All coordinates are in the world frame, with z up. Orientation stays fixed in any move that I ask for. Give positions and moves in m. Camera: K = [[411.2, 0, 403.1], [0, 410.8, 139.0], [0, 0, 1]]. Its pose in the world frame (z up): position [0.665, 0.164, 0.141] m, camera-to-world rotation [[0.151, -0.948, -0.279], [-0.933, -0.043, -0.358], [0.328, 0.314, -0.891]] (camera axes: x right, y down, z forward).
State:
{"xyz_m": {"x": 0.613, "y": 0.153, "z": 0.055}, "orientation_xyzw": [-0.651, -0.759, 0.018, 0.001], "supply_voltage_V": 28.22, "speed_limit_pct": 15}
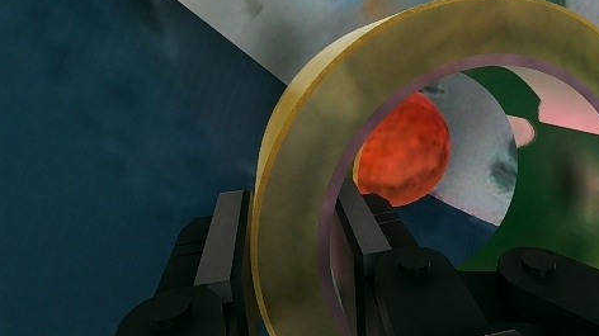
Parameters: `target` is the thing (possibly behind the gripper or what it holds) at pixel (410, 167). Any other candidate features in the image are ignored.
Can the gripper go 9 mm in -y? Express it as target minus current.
{"x": 0.000, "y": -0.009, "z": 0.000}
